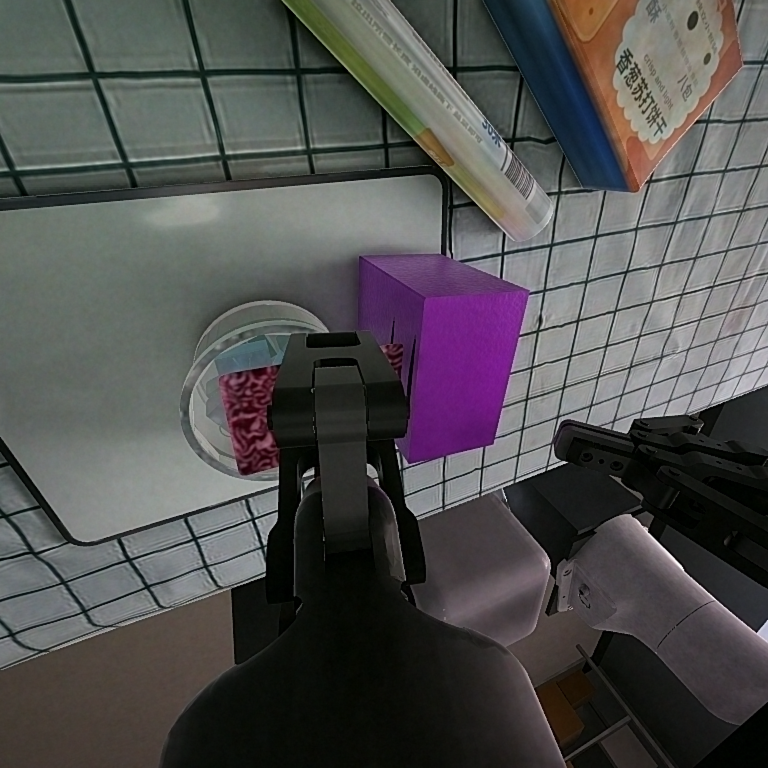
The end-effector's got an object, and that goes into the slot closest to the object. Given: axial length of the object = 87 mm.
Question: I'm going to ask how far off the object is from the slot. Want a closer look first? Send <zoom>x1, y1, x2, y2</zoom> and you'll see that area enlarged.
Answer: <zoom>160, 280, 430, 550</zoom>
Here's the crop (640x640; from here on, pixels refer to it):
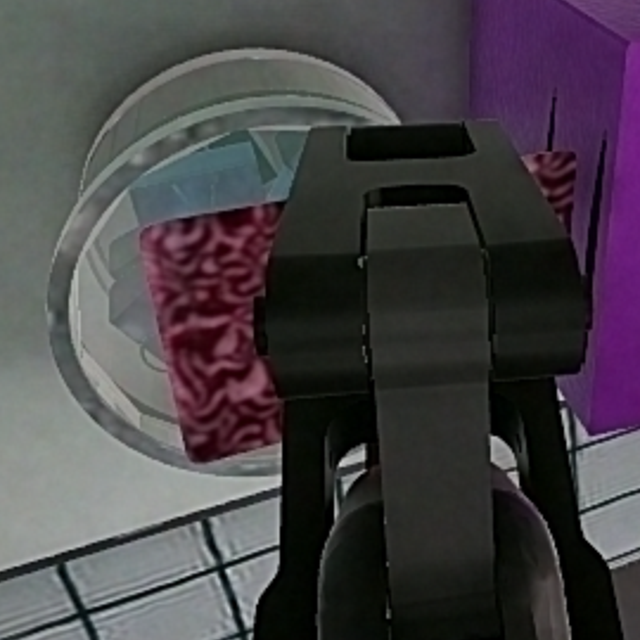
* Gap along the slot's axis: 5 mm
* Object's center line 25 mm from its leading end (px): (467, 283)
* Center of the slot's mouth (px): (590, 257)
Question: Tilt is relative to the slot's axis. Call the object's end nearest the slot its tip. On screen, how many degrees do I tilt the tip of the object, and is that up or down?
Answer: 3°, down
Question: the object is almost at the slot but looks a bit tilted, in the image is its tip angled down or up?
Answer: its tip is angled up.
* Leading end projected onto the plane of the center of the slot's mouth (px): (590, 257)
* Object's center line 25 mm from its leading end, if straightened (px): (464, 277)
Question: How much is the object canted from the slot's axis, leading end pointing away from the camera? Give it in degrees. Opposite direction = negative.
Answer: 2
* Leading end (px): (570, 260)
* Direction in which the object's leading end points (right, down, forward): [0.91, -0.19, 0.38]
